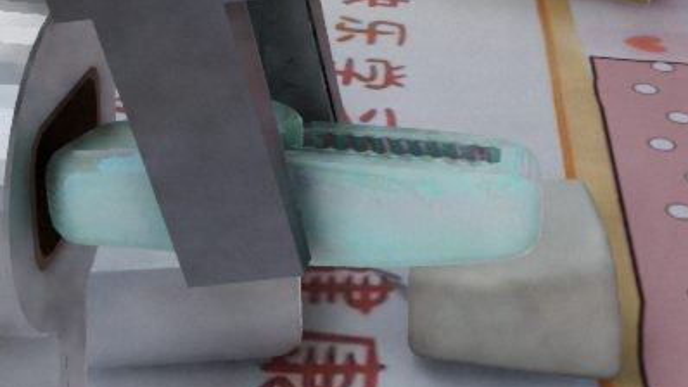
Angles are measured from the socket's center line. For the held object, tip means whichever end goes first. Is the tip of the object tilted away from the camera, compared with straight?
Yes
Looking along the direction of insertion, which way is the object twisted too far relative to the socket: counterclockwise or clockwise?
clockwise
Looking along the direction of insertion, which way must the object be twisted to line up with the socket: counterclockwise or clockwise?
counterclockwise
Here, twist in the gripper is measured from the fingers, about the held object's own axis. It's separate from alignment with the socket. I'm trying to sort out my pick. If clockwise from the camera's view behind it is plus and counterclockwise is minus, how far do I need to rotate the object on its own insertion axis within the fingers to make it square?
-11.8°
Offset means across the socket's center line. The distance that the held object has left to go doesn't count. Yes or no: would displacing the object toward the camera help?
No
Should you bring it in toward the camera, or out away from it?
Out away from it
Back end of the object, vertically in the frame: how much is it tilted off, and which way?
2.0°, up
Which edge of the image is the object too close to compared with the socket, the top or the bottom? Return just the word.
bottom
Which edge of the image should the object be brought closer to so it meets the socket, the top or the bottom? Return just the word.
top
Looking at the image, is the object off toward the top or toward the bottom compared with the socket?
It's off toward the bottom of the image.
